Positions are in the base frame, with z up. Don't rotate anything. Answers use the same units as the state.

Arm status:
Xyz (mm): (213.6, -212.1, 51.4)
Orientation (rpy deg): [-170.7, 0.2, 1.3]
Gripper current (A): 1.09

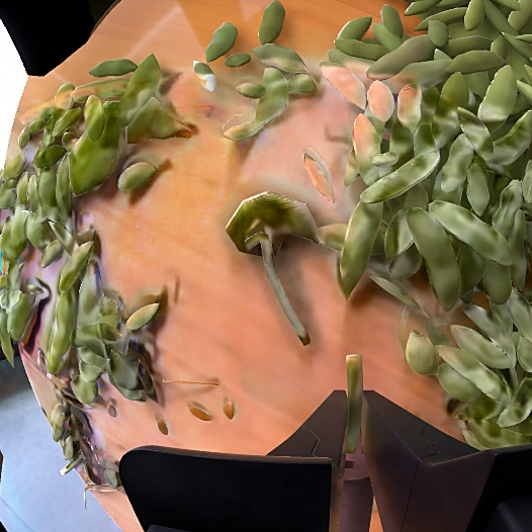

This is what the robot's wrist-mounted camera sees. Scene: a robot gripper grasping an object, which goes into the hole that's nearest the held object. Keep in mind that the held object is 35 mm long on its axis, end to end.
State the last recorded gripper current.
1.09 A
